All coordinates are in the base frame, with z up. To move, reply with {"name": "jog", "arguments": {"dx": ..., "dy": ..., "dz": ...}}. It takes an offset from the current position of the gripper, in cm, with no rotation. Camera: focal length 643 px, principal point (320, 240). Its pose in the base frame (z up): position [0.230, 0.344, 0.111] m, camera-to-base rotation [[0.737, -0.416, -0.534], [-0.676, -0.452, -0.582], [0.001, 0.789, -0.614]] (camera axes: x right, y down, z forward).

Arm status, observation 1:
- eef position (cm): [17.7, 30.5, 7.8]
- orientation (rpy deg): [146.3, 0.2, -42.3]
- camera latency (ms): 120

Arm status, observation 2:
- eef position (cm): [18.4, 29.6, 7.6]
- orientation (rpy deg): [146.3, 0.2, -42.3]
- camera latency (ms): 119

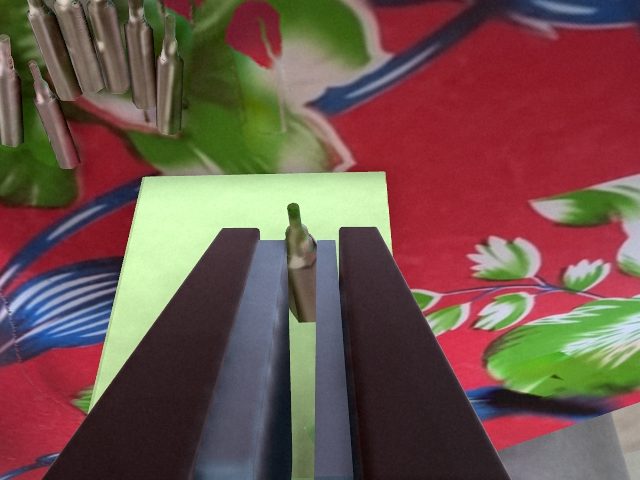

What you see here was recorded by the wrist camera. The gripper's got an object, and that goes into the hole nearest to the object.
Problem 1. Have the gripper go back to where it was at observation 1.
{"name": "jog", "arguments": {"dx": -0.7, "dy": 0.9, "dz": 0.2}}

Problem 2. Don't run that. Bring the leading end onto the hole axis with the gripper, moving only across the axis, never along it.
{"name": "jog", "arguments": {"dx": 0.1, "dy": -0.1, "dz": 0.5}}
